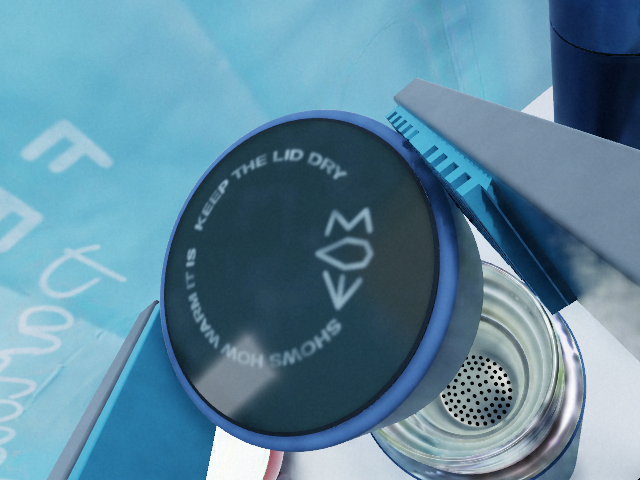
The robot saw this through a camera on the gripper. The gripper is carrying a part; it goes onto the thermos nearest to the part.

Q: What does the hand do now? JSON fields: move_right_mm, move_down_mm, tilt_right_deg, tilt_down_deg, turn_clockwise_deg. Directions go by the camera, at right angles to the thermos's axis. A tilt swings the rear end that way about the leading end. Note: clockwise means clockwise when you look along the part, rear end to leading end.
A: {"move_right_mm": 16.4, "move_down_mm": 10.8, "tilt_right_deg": 3, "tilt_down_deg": -14, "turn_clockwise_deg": 0}
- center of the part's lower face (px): (343, 286)
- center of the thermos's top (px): (440, 348)
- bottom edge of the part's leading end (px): (362, 430)
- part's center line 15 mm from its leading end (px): (312, 275)
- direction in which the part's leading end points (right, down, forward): [0.47, 0.23, 0.85]
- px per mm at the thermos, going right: 4.0
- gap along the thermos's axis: 22.8 mm
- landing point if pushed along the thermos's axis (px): (376, 317)
